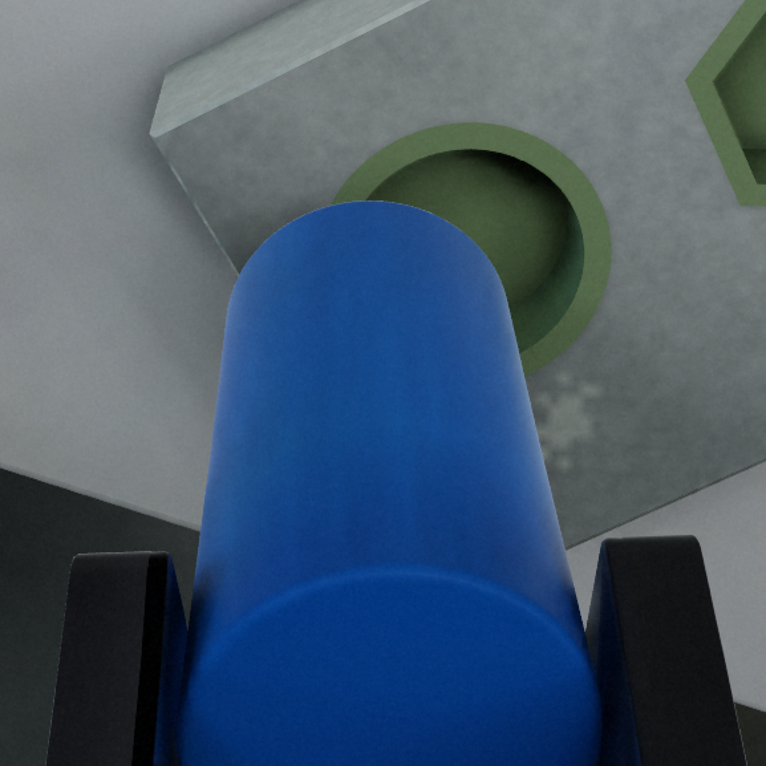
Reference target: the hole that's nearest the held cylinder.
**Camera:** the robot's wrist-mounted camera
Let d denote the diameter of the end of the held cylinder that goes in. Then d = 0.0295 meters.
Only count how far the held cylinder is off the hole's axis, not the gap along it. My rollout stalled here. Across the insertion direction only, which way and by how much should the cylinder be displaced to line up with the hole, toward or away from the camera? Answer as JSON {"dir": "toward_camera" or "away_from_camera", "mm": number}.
{"dir": "away_from_camera", "mm": 9}
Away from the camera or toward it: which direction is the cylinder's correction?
Away from the camera.
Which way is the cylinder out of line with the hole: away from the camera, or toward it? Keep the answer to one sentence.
It is out of line toward the camera.
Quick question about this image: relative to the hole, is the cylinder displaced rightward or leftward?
It's displaced leftward.
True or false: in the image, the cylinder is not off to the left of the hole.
False
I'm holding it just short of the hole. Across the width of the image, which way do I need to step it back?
To the right.
